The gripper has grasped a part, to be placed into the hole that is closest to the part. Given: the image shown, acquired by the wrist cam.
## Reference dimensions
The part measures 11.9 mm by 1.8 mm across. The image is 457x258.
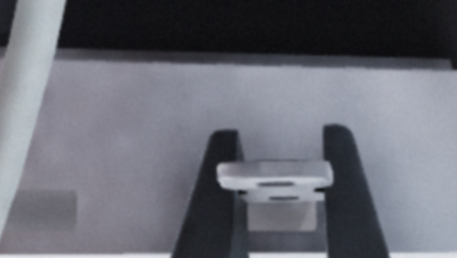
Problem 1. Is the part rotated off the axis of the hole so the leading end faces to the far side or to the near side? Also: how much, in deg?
far side, 14°
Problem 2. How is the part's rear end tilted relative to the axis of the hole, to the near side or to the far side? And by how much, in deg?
near side, 14°
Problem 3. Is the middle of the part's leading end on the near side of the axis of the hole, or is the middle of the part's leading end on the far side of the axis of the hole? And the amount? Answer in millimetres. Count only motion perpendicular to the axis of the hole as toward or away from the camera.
far side, 2 mm
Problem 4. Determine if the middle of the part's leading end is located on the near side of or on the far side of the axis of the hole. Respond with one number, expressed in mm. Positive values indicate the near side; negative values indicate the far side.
-2
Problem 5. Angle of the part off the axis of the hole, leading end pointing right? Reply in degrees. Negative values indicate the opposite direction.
3
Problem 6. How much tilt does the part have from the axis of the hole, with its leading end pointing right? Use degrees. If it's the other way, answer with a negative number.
3
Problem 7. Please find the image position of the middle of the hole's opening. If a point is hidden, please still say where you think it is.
(259, 210)
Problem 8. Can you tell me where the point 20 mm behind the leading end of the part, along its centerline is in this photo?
(280, 183)
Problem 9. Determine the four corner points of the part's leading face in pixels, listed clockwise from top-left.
(247, 189), (324, 187), (324, 201), (247, 203)
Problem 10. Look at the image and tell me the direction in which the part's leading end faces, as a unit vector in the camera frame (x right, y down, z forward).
[-0.06, 0.11, 0.99]
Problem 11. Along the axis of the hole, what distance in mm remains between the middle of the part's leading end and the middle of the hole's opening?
5 mm
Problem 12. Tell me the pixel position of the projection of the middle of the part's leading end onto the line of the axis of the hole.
(261, 201)
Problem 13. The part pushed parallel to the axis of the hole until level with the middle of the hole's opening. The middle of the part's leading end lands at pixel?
(282, 204)
